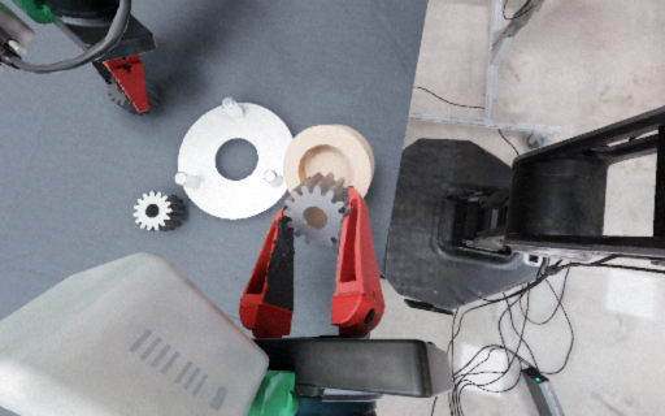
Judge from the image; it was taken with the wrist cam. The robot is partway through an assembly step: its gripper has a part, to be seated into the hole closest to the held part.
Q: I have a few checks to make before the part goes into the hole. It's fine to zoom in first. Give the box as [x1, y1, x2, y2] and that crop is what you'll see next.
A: [240, 90, 410, 260]
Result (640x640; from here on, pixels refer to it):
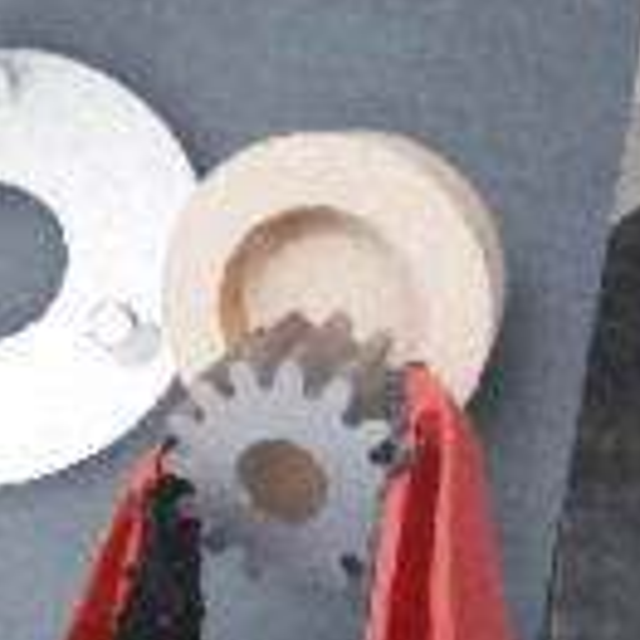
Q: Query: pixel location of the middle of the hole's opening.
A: (317,315)
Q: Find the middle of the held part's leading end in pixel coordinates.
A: (332,418)
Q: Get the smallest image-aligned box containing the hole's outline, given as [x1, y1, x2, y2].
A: [217, 205, 422, 416]
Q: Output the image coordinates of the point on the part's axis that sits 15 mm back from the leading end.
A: (304,453)
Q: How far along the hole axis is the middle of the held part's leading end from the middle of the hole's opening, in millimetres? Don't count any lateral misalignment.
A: Unclear from this far: roughly 19 to 39 mm. A closer look would settle it.
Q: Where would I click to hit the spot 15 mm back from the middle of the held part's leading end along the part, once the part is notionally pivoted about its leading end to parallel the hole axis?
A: (309,446)
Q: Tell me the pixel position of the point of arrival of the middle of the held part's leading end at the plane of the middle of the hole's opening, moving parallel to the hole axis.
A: (362,382)
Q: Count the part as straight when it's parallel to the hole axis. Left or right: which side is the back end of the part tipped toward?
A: Left
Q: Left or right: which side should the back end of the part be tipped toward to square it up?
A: Right
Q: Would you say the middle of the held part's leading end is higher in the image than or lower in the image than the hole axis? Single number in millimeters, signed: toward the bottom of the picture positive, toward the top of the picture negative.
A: 13.6
